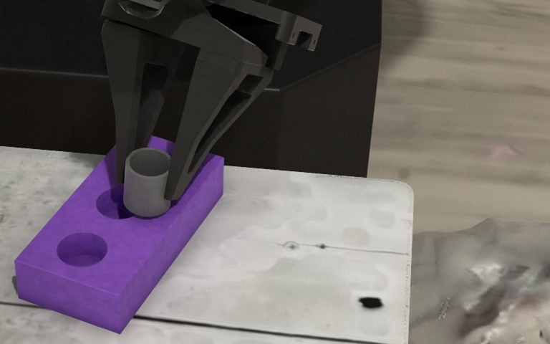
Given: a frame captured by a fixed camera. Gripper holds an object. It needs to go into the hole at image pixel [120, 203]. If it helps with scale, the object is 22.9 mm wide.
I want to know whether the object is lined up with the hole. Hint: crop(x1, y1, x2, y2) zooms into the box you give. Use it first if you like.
crop(30, 90, 220, 280)
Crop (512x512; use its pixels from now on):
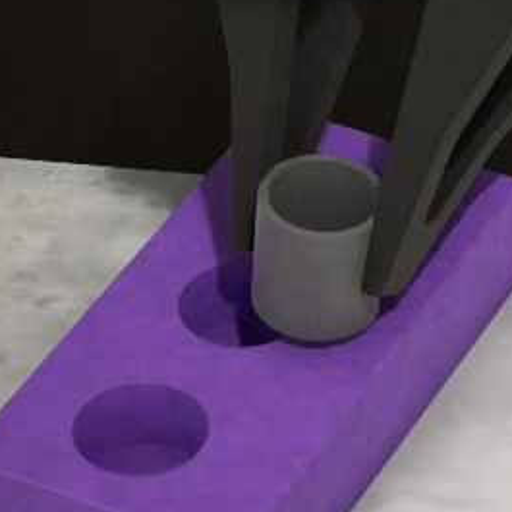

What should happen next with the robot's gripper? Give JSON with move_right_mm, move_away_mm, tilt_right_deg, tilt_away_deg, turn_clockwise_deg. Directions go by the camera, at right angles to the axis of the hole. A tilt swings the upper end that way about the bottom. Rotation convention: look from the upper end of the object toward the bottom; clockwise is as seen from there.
{"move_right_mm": -13.0, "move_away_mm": 2.7, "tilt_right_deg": -4, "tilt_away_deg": 2, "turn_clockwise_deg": 0}
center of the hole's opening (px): x=243, y=304
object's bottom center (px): x=315, y=297
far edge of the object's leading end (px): x=313, y=255
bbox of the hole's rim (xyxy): [177, 262, 308, 346]
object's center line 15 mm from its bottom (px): x=320, y=234
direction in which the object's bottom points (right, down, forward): [-0.12, 0.76, 0.64]
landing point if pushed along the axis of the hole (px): x=315, y=311
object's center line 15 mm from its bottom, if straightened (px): x=313, y=233
